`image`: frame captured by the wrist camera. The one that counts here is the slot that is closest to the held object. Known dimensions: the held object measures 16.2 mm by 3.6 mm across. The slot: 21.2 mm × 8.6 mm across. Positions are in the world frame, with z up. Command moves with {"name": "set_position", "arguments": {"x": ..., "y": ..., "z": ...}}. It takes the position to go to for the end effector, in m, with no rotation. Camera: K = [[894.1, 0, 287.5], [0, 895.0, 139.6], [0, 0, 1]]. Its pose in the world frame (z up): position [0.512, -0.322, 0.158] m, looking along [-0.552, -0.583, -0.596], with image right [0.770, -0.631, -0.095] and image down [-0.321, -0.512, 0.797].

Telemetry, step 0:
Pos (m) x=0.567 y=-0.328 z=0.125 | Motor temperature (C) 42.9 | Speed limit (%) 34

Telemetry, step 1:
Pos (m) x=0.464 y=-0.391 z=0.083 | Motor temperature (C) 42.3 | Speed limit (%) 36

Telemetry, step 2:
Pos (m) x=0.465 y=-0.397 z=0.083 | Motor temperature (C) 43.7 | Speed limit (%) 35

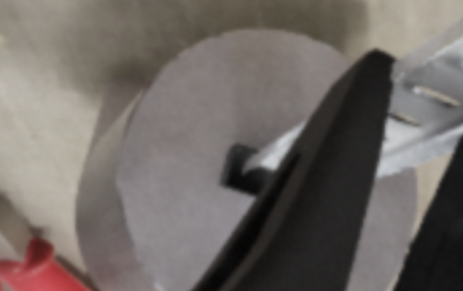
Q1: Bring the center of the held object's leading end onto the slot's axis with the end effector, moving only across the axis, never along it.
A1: {"name": "set_position", "arguments": {"x": 0.465, "y": -0.397, "z": 0.083}}
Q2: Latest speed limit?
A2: 35%
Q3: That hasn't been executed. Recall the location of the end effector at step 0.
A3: x=0.567 y=-0.328 z=0.125
